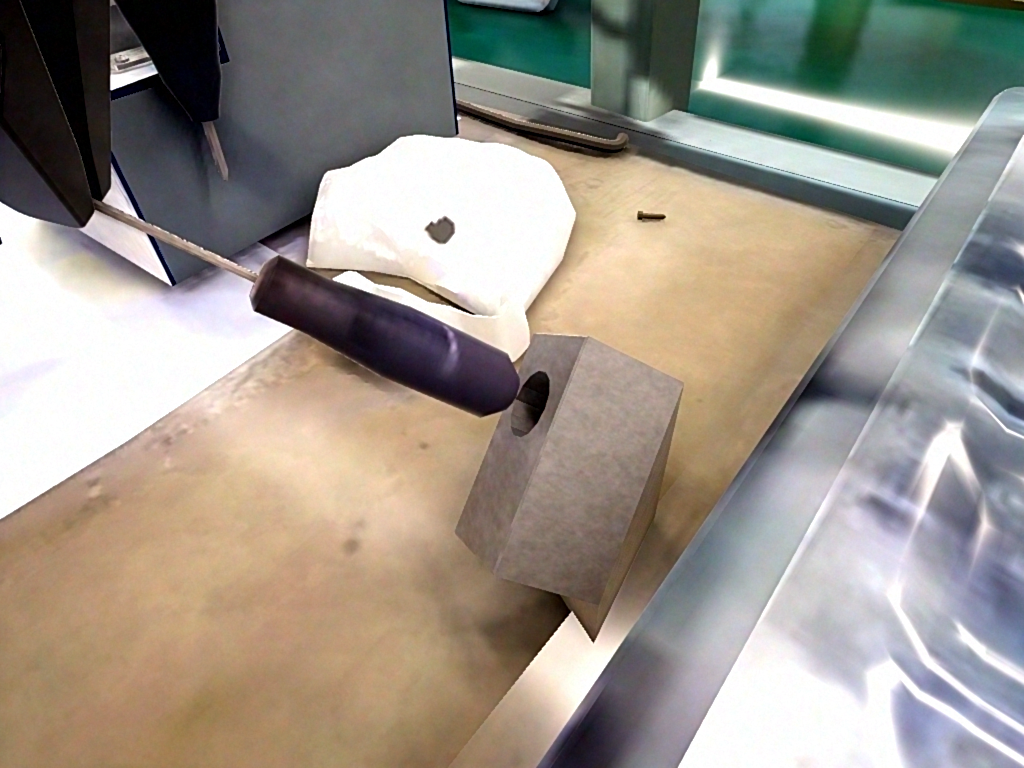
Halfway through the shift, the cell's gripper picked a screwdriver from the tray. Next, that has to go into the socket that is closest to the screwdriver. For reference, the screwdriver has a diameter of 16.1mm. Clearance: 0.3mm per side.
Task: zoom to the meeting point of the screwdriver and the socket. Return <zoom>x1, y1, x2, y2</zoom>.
<zoom>240, 190, 660, 610</zoom>
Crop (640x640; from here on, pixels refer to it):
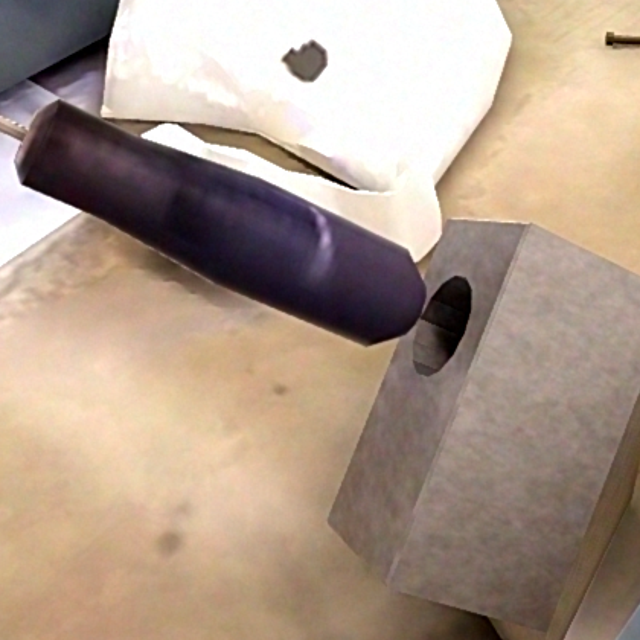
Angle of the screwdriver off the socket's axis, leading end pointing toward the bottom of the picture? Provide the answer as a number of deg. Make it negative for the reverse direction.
1
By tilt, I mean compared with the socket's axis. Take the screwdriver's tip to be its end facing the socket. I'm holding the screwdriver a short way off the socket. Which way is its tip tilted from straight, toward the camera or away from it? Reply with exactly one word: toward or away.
away
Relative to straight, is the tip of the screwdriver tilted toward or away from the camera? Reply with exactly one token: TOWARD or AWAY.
AWAY
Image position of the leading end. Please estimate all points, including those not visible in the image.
(407, 308)
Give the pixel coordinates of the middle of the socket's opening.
(441, 325)
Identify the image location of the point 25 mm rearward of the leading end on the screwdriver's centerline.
(260, 241)
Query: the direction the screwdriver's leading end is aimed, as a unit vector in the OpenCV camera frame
[0.81, 0.37, 0.44]
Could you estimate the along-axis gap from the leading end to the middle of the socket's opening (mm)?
6.2
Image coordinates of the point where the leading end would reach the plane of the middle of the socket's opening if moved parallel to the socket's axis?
(442, 322)
